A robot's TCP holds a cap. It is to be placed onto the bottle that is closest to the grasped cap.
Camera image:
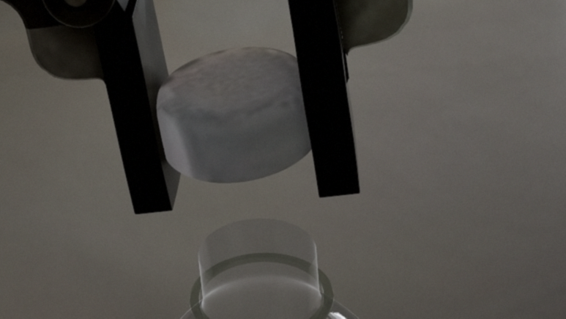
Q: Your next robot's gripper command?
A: Swing the cap's upper end 5.3 degrees to the right and 2.9 degrees away from the viewer, pivoting on its leading end. Shift the cap 3 mm away from the viewer. Then push it straight on.
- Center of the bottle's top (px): (256, 251)
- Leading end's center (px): (242, 137)
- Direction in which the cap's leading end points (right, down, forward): [0.22, 0.87, 0.45]
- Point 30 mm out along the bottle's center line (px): (244, 112)
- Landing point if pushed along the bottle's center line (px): (253, 259)
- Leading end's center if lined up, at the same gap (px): (245, 130)
